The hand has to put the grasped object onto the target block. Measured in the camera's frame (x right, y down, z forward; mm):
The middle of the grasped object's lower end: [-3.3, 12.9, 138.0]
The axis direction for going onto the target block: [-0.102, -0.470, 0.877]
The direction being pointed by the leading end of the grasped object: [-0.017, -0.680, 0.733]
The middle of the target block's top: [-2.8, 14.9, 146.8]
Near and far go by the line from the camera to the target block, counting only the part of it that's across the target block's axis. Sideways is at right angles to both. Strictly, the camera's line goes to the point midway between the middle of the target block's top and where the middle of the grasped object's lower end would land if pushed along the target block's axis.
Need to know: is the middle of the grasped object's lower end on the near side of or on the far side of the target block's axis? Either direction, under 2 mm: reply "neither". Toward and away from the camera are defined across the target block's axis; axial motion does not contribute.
Near side
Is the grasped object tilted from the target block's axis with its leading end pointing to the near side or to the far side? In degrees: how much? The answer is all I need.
14° to the near side
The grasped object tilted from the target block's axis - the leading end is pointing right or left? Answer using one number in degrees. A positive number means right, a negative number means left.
6
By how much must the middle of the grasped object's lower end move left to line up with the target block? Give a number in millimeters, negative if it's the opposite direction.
0
